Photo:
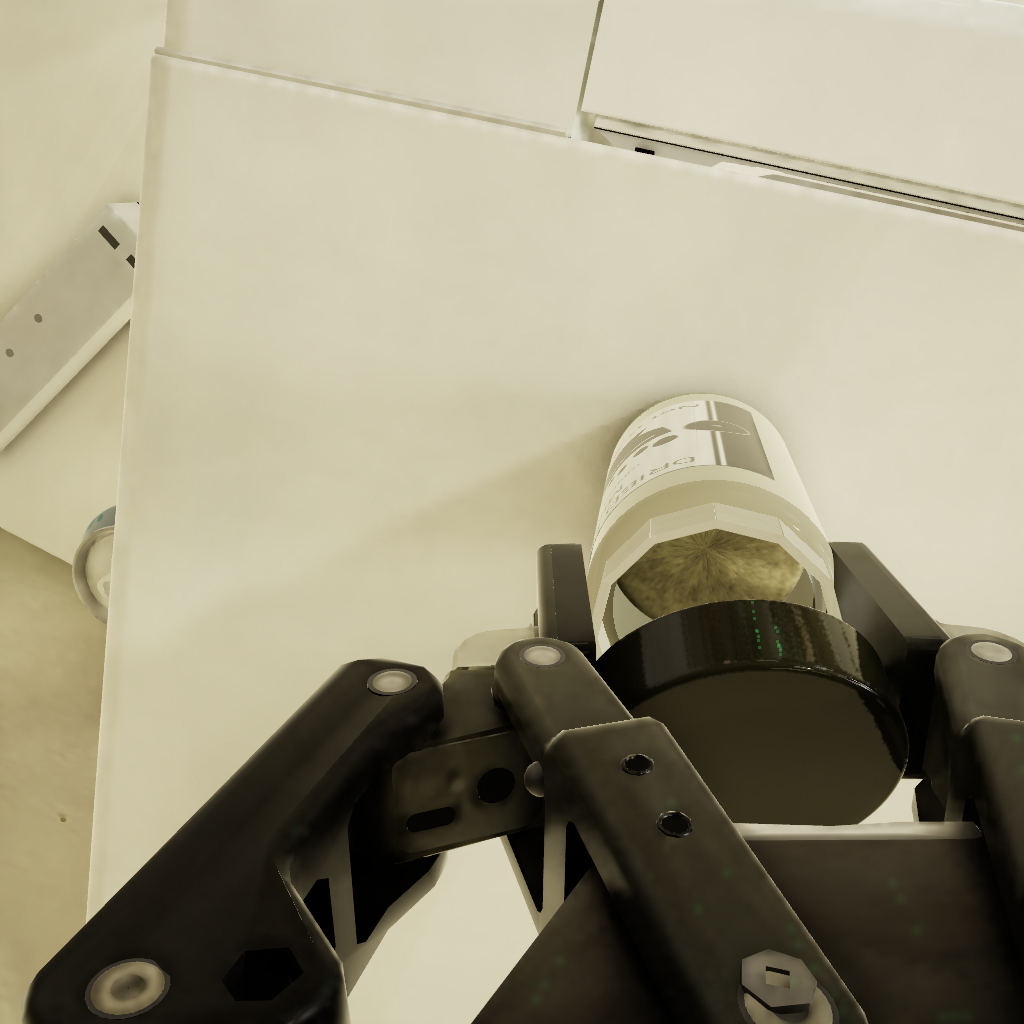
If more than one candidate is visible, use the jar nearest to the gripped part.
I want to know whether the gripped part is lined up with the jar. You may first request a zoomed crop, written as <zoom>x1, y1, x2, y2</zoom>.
<zoom>490, 440, 1010, 960</zoom>
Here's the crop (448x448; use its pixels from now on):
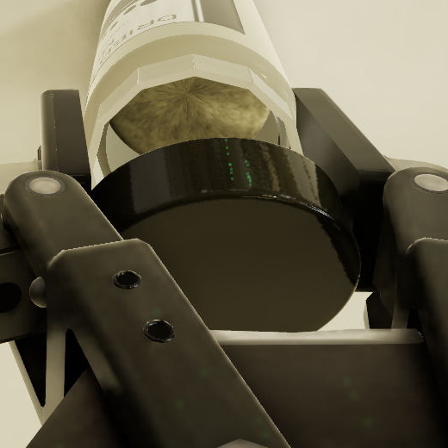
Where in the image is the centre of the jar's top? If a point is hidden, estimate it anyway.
[194, 172]
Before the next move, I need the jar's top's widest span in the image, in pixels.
219
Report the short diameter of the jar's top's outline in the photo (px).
195
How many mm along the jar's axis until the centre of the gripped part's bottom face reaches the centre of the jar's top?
11 mm
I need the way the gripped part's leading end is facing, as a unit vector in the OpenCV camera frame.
[0.00, -0.64, 0.77]
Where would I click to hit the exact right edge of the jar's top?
[306, 163]
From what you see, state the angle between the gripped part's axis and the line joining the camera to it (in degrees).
52
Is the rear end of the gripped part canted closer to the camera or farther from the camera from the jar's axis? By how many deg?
23 degrees farther
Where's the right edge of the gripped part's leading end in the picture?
[341, 213]
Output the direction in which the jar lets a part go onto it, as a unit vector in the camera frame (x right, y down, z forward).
[0.14, -0.31, 0.94]
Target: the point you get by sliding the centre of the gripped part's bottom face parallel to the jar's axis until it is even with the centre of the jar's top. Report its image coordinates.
[201, 201]
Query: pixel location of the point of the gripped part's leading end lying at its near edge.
[199, 137]
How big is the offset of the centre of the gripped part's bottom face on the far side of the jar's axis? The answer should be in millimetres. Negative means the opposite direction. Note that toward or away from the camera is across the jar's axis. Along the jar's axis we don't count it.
6
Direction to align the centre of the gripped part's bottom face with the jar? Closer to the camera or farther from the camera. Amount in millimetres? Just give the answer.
6 mm closer
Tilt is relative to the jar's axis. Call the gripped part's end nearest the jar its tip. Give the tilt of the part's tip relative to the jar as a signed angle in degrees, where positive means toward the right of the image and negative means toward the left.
-4°
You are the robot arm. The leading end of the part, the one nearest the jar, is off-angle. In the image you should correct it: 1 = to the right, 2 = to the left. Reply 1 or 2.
1
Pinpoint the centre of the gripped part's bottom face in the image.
[205, 230]
